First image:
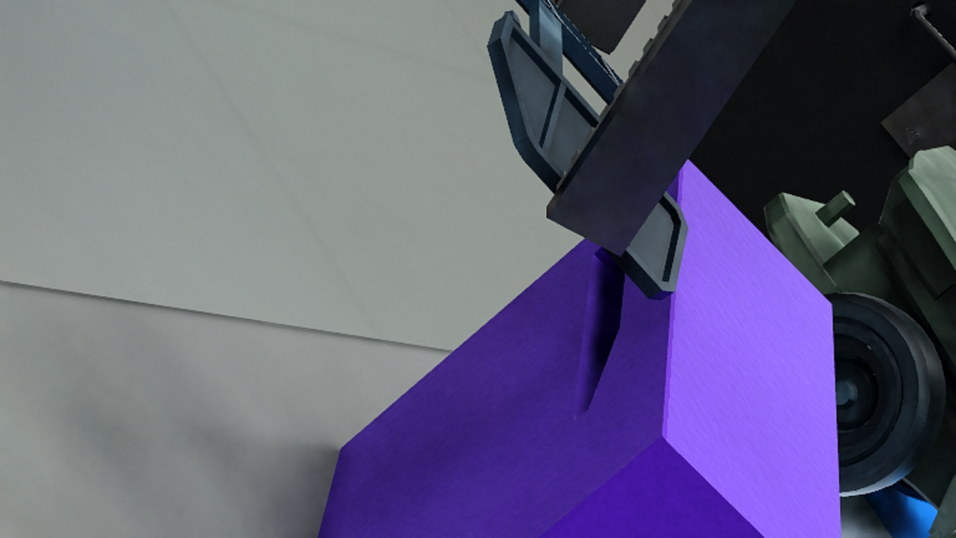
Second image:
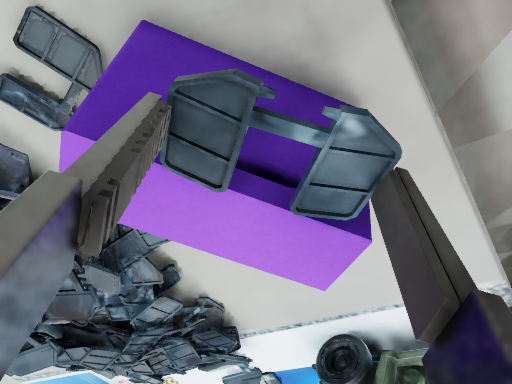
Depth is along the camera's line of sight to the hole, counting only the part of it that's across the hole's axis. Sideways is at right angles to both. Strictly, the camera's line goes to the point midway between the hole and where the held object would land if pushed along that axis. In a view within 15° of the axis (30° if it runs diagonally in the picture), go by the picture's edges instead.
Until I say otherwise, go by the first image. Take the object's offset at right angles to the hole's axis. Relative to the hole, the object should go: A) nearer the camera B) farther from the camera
B

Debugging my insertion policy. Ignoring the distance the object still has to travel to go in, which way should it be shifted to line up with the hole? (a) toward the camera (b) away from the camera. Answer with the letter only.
b

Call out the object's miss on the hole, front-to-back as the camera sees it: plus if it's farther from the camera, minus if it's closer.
-7.6 mm

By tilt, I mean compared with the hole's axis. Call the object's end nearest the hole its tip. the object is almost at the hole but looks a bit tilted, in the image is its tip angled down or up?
its tip is angled down.

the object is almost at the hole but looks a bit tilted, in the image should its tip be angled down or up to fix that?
its tip should be angled up.

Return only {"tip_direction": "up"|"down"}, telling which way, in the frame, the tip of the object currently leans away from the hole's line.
{"tip_direction": "down"}

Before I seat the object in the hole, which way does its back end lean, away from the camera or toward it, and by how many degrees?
Toward the camera, by 7 degrees.

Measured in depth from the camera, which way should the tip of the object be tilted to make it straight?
Toward the camera

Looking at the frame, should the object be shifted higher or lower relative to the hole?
Lower

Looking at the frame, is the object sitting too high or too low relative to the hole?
Too high
